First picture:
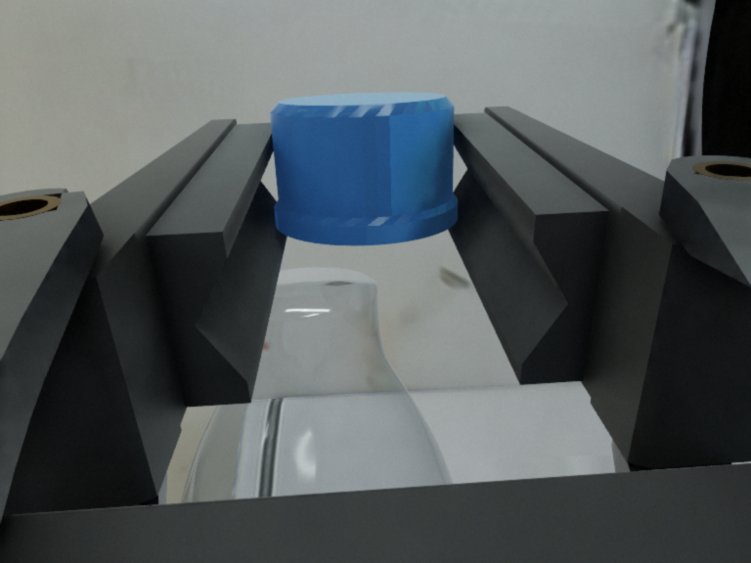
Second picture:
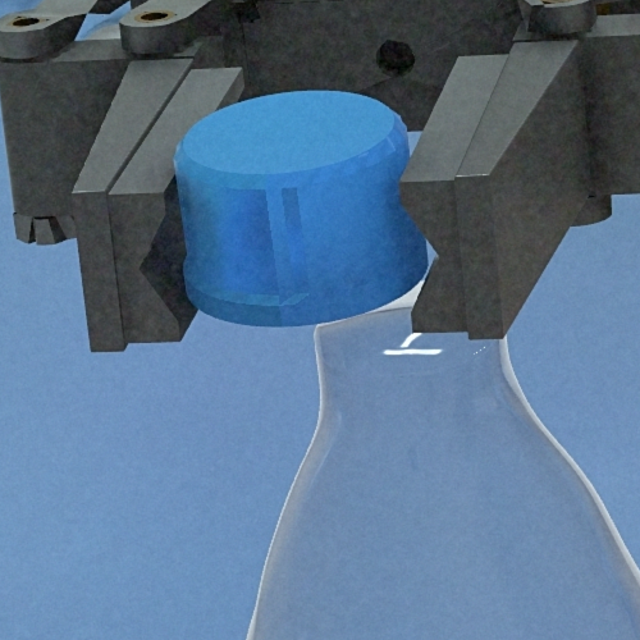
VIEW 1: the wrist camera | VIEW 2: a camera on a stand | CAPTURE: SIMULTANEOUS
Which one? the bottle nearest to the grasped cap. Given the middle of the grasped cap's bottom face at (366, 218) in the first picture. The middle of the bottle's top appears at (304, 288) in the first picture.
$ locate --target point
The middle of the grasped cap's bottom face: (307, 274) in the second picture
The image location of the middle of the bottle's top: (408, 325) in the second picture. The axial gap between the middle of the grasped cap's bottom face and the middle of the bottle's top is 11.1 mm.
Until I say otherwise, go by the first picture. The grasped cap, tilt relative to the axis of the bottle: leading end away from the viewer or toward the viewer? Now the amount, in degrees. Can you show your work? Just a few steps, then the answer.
If it were straight, the grasped cap would be seen about 78° from end-on
It's seen about 75° from end-on
Its top leans 78 - 75 = 3° toward the viewer, so its leading end points away from the viewer
Answer: Away, 3°
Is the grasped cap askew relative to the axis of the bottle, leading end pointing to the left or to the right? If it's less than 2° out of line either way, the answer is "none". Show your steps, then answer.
Leading end at (366, 218)
20 mm back along its center line: (361, 103)
If it were straight, that would be at (361, 103)
The difference has a component of 0.4 px to the left
At about 5.88 px/mm, that's 0.4 / 5.88 = 0.1 mm
Its top leans asin(0.1 / 20) = 0° that way
Answer: none
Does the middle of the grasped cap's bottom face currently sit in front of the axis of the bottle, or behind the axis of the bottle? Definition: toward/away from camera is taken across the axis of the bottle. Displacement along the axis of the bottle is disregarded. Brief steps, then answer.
The first picture: leading end at (366, 218), bottle at (304, 288)
The second picture: leading end at (307, 274), bottle at (408, 325)
Let g be the gap along the axis, d the offset away from the first picture's camera, and s the offset to the right in the first picture
s ≈ 12.0 mm
In the first picture it looks 11.8 mm out along the axis: 0.95 g + 0.32 d - 0.02 s = 11.8
In the second picture it looks 8.5 mm out along the axis: 0.89 g - 0.46 d + 0.08 s = 8.5
Solving: g = 11.0 mm, d = 4.9 mm
Answer: Behind
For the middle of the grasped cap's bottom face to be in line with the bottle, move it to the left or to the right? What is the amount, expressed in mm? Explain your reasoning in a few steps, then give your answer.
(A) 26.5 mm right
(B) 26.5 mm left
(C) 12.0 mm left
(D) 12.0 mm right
Leading end at (366, 218), bottle at (304, 288)
Gap along the axis ≈ 11.1 mm
Pushed straight on, it lands at (369, 276)
Its miss has a component of 65.4 px to the right
Scale that way ≈ 5.47 px/mm
Offset = 65.4 / 5.47 = 12.0 mm
Answer: C
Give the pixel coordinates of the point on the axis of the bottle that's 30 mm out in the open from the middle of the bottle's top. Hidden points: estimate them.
(290, 113)
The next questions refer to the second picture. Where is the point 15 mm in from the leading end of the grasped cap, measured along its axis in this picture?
(293, 171)
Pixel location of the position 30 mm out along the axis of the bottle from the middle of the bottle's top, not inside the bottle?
(382, 126)
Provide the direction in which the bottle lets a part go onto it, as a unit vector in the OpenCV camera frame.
[0.14, 0.87, 0.47]
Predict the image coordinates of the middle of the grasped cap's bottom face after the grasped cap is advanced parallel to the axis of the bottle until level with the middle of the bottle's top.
(317, 347)
